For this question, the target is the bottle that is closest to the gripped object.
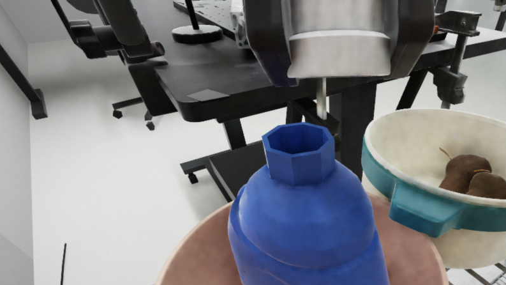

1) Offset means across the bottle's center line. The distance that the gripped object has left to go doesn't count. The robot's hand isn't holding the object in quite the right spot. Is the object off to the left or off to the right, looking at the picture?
It's off to the right.

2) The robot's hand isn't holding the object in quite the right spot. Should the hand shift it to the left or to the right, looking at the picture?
It should shift it to the left.

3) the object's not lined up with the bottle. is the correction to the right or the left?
to the left

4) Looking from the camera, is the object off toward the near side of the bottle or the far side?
Far side

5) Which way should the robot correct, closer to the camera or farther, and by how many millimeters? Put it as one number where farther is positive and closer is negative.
-2.4 mm

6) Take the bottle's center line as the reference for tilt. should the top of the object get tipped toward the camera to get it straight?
yes

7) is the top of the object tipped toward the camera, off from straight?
no
